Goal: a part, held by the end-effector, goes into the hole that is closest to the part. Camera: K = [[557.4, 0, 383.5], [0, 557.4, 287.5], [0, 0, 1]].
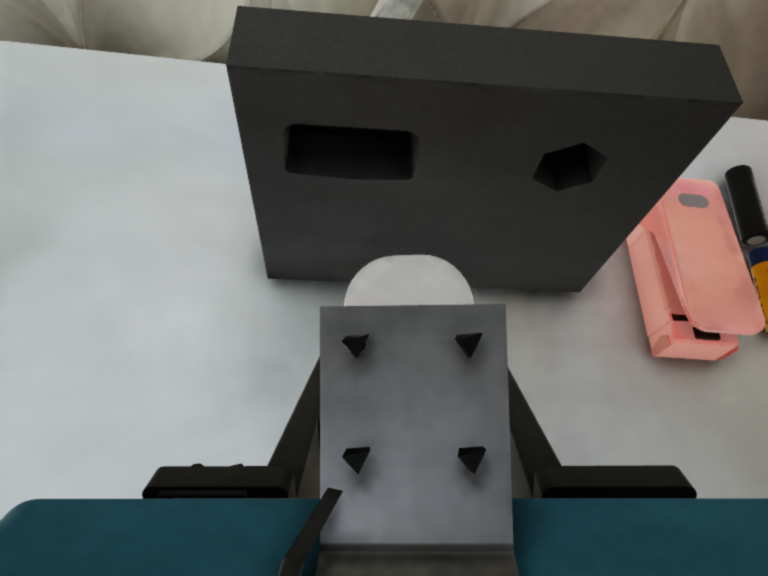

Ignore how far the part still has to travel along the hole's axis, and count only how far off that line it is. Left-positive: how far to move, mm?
19.6 mm
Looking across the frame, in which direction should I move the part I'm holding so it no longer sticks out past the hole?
To the left.
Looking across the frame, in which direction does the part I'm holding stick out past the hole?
To the right.
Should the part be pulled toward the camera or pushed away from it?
pulled
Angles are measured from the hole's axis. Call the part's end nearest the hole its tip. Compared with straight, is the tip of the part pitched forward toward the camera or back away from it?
The tip is pitched forward toward the camera.
